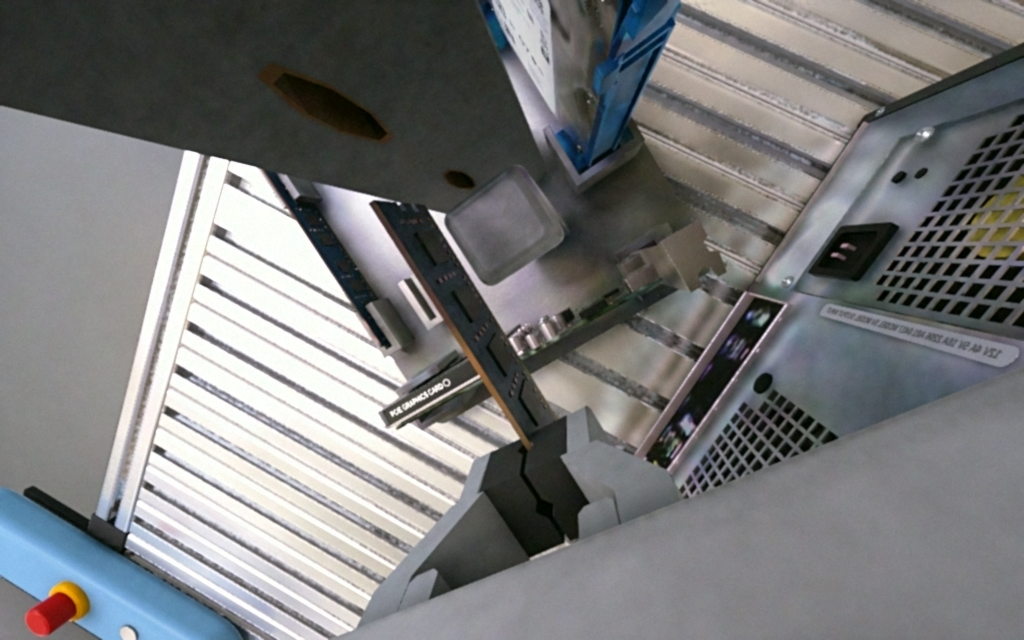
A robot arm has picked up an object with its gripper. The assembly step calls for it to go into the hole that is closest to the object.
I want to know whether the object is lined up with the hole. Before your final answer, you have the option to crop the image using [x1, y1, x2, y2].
[90, 0, 690, 600]
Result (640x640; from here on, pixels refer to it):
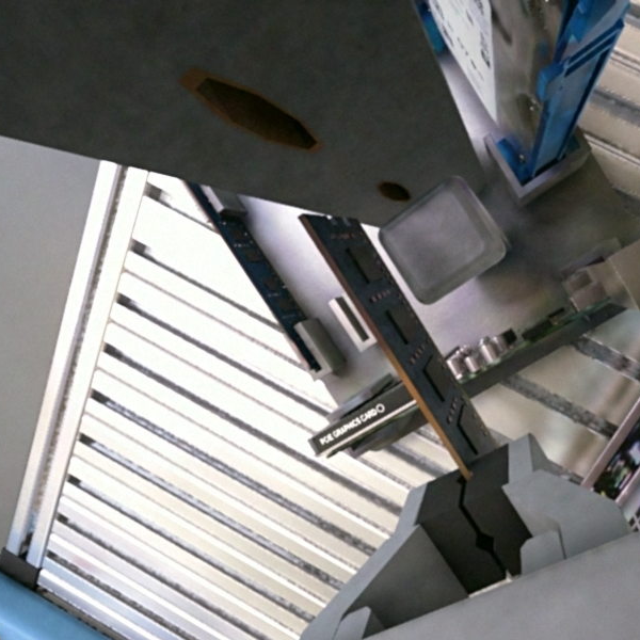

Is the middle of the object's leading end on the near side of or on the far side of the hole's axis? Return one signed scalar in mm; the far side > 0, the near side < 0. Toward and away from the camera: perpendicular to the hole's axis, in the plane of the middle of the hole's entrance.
14.2

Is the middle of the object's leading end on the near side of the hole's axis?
No

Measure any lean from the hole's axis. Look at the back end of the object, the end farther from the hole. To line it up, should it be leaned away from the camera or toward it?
Toward it

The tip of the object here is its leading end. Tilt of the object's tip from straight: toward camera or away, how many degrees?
Toward, 5.0°
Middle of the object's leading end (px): (332, 217)
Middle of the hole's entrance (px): (268, 121)
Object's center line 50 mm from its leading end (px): (451, 406)
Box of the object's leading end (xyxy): [297, 213, 357, 221]
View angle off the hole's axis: 60.0°
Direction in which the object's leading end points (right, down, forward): [-0.52, -0.84, -0.15]

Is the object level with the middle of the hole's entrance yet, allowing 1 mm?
No
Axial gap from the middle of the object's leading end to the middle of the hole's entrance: 15.7 mm
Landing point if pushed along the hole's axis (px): (291, 154)
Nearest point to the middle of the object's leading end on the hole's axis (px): (316, 197)
